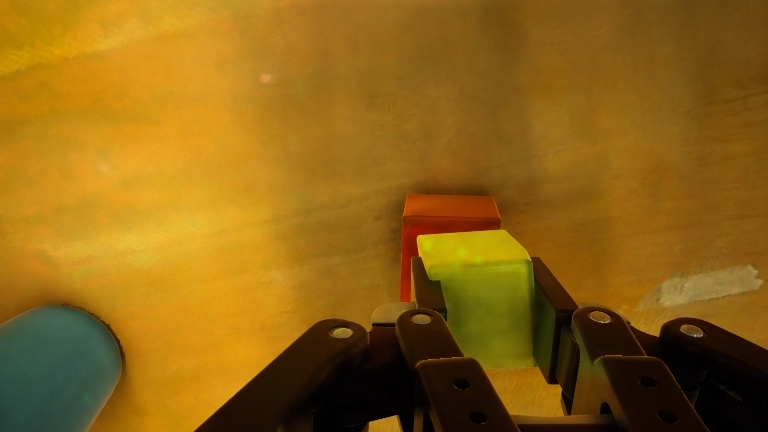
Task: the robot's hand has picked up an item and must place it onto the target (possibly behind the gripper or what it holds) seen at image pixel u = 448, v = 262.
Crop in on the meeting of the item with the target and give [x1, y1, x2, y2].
[380, 140, 630, 390]
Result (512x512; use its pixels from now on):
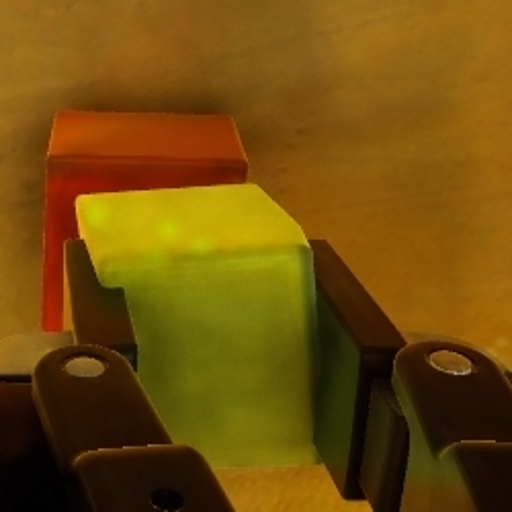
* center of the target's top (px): x=141, y=251
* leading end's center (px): x=176, y=280
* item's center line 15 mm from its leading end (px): x=183, y=322
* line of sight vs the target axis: 25°
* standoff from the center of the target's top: 23.0 mm
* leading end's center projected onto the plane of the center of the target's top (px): x=166, y=225
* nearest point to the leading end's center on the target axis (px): x=147, y=308
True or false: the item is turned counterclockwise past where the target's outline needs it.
True
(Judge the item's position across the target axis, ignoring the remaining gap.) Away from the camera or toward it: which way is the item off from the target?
toward
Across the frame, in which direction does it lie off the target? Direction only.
right
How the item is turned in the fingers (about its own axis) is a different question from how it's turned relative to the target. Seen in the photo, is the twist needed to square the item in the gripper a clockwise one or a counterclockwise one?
It's a clockwise twist.
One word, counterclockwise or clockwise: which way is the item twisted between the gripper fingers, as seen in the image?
counterclockwise
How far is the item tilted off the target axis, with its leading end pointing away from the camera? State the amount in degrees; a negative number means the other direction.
1
